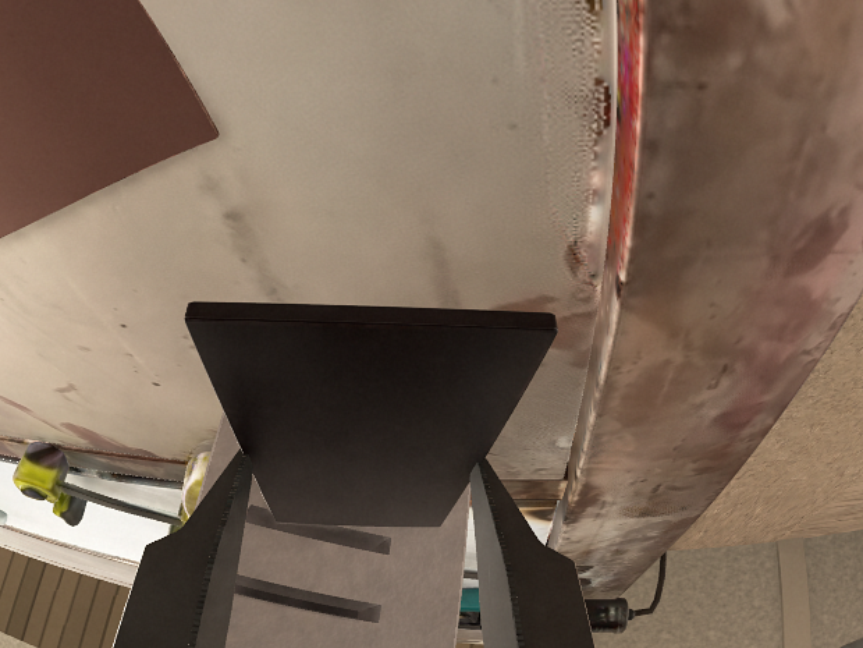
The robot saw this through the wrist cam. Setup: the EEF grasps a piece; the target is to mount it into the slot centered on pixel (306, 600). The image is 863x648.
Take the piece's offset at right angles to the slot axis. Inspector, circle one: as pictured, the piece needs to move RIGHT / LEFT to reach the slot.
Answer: Left

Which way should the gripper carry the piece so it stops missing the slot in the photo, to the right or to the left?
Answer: It should carry it to the left.

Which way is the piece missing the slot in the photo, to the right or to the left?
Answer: It's missing it to the right.

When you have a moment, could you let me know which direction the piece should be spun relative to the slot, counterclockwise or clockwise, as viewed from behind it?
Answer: Clockwise

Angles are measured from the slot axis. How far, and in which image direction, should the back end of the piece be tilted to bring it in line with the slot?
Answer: 15.2° to the right

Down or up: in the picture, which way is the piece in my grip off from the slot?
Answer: up

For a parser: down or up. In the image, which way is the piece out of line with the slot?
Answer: up

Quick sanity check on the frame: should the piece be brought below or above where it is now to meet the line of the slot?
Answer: Below
